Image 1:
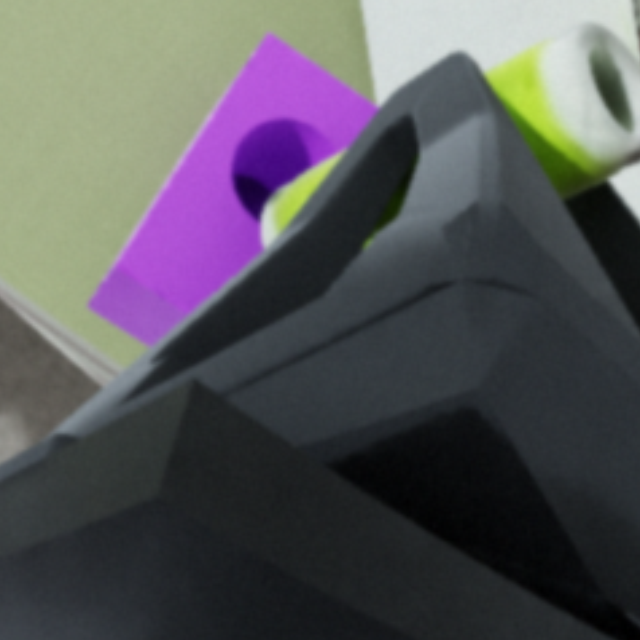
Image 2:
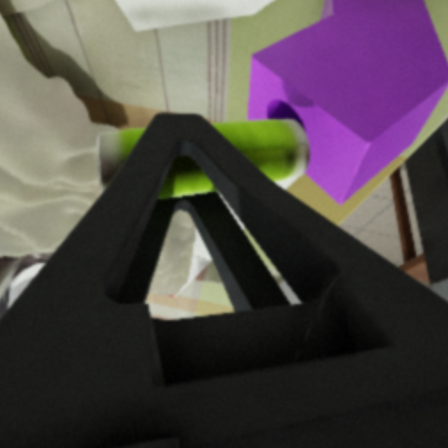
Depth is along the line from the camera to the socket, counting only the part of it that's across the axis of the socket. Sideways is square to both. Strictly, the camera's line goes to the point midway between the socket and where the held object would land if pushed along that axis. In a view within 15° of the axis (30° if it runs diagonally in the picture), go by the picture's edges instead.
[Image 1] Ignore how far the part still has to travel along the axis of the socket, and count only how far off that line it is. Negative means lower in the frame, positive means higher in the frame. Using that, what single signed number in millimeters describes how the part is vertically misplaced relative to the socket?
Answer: -15.2 mm
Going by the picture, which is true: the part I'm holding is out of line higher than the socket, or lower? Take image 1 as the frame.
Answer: lower
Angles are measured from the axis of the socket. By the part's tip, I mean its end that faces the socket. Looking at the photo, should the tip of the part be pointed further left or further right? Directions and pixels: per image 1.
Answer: It should be pointed further right.
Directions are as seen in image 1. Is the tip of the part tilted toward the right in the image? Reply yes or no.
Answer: no
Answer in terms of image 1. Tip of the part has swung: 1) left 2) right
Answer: 1
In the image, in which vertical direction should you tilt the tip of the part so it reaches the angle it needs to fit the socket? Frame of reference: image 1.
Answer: Up
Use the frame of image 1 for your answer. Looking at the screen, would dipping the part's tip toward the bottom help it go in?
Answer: No
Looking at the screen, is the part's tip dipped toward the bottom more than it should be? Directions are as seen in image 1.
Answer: Yes
